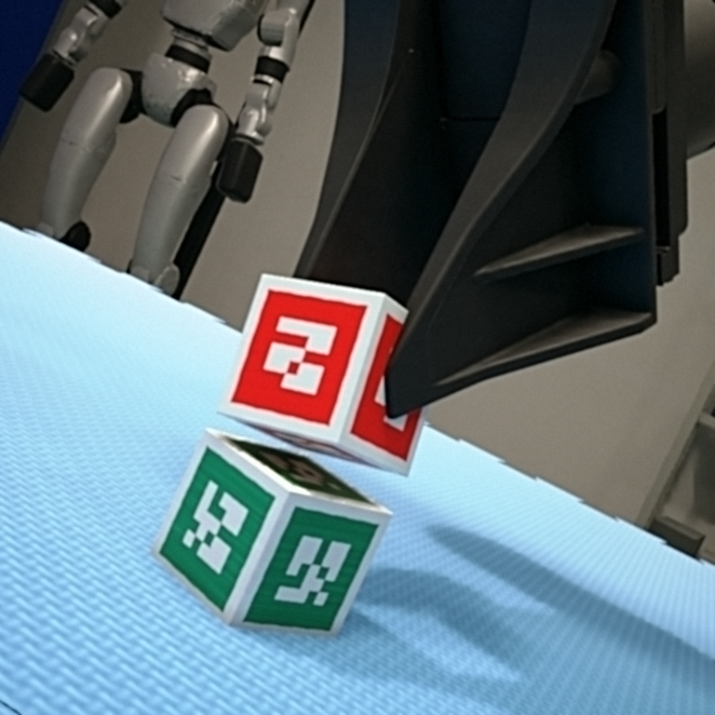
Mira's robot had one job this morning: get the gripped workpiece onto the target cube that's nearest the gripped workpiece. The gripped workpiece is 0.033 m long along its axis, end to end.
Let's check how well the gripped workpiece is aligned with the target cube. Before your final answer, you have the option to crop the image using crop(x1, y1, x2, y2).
crop(80, 250, 450, 620)
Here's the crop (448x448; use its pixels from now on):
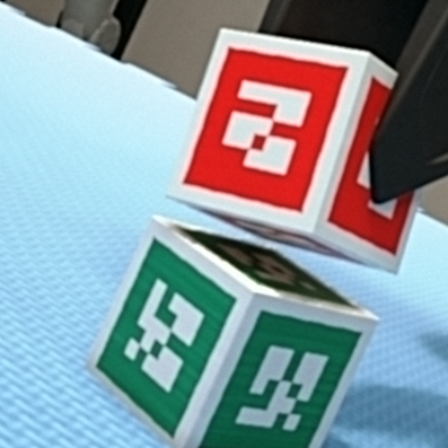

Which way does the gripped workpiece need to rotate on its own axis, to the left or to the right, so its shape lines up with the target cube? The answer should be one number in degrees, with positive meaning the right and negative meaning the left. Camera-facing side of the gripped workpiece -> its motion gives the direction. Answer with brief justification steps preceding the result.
Across its lower end, its midline runs from x=213, y=219 to x=357, y=256
Matched to the target cube, that would run from x=224, y=223 to x=347, y=252
So it's rolled about 11° to the right
Final answer: -11

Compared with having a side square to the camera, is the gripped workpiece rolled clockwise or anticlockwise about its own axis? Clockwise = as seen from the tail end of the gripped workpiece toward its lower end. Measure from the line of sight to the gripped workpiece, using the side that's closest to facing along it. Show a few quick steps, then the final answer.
Across its lower end, its midline runs from x=213, y=219 to x=357, y=256
Square to the camera, that would run from x=198, y=210 to x=367, y=264
So it's rolled about 34° clockwise
Final answer: clockwise

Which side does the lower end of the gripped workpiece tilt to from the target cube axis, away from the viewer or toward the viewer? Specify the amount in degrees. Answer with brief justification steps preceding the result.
If it were straight, the gripped workpiece would be seen about 81° from end-on
It's seen about 95° from end-on
Its tail end leans 95 - 81 = 14° away from the viewer, so its lower end points toward the viewer
Final answer: 14° toward

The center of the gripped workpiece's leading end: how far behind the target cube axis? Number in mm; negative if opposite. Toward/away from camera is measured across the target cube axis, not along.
0.5

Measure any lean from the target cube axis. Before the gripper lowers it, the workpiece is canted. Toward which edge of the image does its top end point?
Left

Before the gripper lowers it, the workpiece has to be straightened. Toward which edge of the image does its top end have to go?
Right
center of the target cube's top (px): x=266, y=266
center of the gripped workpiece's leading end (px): x=283, y=237
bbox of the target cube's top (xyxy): [150, 213, 382, 319]
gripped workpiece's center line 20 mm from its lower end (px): x=315, y=134
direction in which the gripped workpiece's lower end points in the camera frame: [-0.30, 0.94, -0.17]
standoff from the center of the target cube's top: 6.2 mm
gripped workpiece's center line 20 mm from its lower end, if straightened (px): x=328, y=138
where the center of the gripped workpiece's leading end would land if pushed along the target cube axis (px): x=269, y=267
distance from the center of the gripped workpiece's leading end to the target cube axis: 0.7 mm
